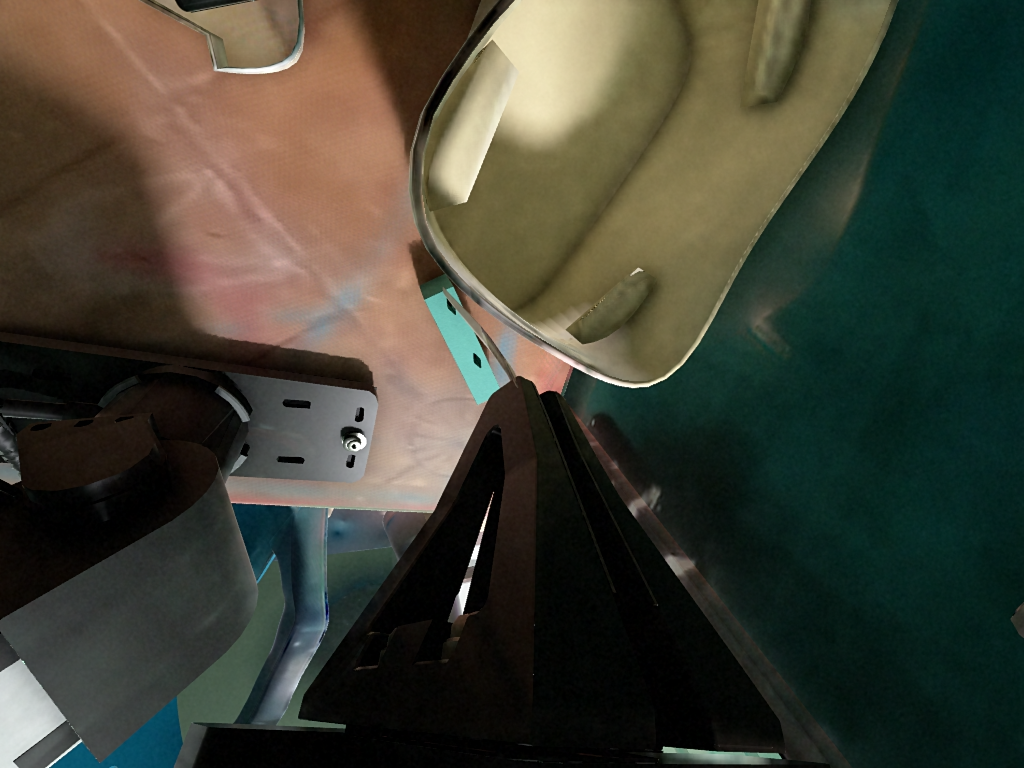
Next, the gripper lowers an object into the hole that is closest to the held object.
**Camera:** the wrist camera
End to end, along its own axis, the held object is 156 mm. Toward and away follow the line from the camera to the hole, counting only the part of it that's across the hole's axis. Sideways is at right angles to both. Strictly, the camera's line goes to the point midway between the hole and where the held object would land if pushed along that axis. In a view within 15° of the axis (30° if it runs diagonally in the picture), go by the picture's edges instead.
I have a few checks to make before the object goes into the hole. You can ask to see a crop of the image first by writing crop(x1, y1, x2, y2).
crop(390, 250, 490, 350)
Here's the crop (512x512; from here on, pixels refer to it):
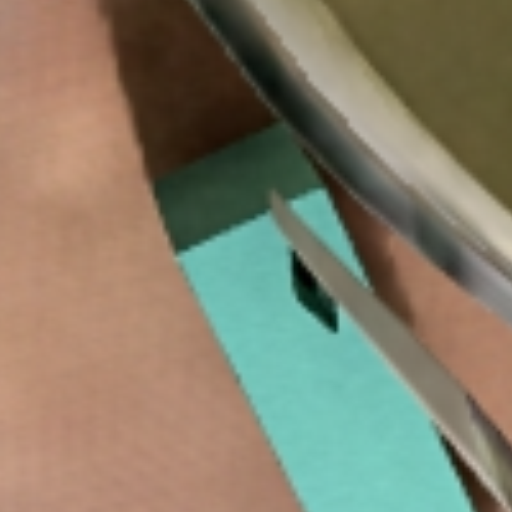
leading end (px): [281, 216]
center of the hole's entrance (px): [313, 287]
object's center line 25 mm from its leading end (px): [319, 265]
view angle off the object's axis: 13°
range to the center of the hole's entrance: 24.8 cm
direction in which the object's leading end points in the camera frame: [-0.28, -0.37, 0.89]
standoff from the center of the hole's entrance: 4.1 mm
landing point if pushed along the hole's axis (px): [276, 206]
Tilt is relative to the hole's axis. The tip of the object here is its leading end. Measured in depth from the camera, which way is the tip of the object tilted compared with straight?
Away from the camera
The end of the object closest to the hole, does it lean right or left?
It leans left.
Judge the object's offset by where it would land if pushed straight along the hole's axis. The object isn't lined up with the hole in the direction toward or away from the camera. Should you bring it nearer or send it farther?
Farther
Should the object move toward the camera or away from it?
away
